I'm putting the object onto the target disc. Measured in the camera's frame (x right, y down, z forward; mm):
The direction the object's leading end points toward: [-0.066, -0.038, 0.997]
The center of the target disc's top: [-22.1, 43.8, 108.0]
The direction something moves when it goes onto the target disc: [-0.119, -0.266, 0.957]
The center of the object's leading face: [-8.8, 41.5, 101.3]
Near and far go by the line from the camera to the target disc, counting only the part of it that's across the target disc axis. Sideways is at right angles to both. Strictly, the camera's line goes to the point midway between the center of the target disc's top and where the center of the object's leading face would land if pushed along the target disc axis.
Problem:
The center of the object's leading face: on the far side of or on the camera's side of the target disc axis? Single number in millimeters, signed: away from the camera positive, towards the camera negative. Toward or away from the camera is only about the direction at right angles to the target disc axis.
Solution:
-5
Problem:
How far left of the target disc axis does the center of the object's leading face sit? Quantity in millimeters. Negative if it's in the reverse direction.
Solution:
-12
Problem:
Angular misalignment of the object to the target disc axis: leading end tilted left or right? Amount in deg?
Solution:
4° right
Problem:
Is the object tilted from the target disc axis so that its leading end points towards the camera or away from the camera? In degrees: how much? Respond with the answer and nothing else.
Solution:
13° away
